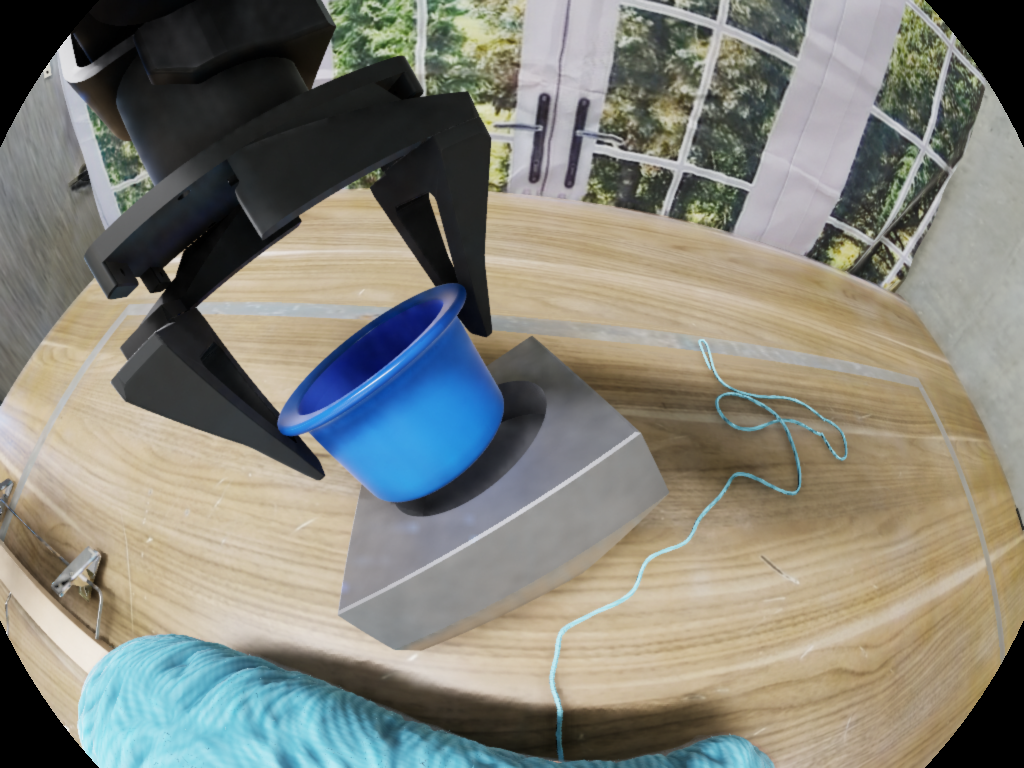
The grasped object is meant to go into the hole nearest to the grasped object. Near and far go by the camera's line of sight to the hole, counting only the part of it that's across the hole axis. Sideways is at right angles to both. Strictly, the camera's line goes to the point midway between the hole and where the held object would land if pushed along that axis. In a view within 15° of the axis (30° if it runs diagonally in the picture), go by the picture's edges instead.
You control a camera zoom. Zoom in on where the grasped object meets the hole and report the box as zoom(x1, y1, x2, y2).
zoom(270, 280, 620, 630)
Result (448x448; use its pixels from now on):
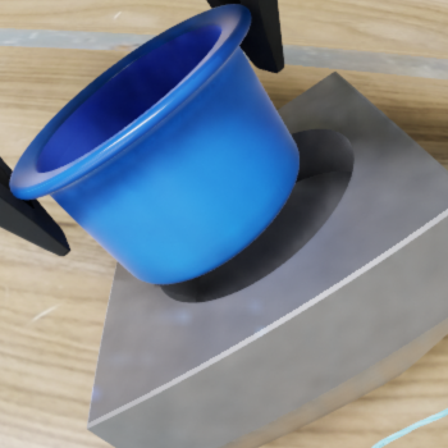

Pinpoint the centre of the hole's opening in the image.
(248, 206)

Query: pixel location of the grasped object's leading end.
(210, 204)

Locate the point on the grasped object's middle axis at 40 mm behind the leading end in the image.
(132, 104)

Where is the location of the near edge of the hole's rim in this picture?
(294, 254)

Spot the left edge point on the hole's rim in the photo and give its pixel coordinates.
(158, 282)

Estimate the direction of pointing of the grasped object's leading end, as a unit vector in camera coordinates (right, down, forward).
[0.46, 0.75, 0.47]

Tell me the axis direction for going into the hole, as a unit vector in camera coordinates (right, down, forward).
[0.52, 0.76, 0.40]

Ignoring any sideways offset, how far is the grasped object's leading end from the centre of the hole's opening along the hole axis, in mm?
3 mm

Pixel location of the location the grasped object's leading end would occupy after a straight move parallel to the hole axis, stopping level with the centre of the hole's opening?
(217, 212)

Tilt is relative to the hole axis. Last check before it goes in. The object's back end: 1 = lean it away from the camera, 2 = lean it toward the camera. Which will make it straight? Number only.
1

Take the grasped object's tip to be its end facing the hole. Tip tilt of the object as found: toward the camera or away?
As found, the tip is tilted 5.2° away from the camera.

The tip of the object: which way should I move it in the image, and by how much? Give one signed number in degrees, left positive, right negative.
-1.5°

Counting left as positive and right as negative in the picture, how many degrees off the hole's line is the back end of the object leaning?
-1.5°

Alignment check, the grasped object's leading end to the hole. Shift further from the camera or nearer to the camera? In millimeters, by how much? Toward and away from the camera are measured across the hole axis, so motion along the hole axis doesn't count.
nearer, 12 mm

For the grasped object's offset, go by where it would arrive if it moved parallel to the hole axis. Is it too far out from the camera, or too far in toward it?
Too far out from the camera, 12 mm.
